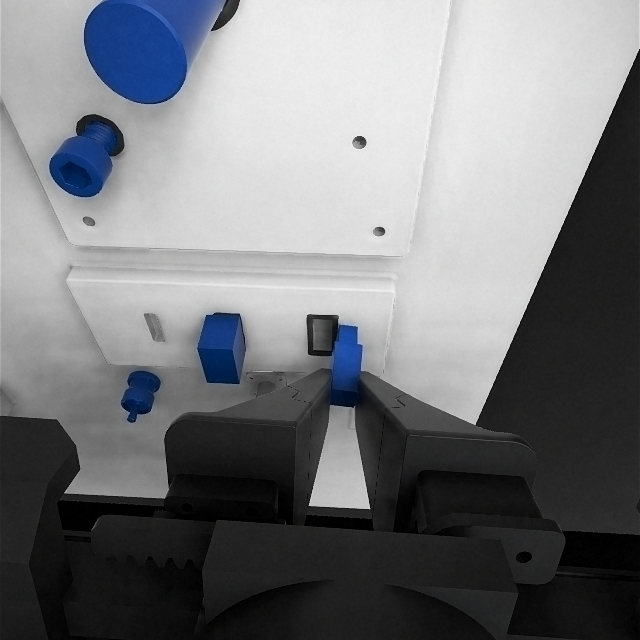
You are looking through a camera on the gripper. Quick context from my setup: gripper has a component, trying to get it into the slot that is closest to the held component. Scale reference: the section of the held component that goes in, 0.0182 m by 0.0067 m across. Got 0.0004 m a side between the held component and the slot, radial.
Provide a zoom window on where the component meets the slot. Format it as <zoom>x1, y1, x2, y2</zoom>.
<zoom>290, 300, 410, 420</zoom>
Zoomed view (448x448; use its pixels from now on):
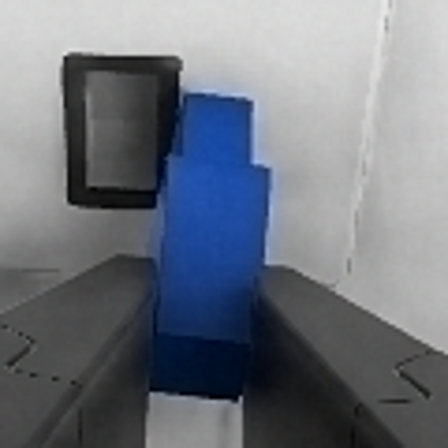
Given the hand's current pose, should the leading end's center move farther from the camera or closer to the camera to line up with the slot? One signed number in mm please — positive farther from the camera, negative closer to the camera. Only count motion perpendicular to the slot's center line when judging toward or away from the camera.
+0.4
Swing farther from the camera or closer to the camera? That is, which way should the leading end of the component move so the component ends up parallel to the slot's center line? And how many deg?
1° closer
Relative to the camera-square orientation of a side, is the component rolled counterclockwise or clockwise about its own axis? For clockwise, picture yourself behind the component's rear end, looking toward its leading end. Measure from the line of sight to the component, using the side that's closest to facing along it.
Clockwise
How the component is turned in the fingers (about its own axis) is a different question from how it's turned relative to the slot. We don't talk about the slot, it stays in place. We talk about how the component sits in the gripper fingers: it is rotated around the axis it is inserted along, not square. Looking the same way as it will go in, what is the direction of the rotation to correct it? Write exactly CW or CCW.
CCW
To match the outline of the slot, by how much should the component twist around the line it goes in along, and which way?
Anticlockwise, 7°.
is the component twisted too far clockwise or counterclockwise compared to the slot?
clockwise
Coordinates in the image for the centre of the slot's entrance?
(121, 135)
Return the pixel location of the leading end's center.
(203, 155)
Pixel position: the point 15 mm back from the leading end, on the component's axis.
(200, 274)
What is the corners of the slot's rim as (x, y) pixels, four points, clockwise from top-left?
(83, 70), (159, 73), (156, 196), (85, 193)
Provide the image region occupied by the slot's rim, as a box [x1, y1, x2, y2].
[83, 70, 159, 196]
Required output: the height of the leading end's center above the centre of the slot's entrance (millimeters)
2.3
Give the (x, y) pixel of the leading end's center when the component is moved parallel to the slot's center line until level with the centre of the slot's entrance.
(204, 137)
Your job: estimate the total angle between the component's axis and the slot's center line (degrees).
1
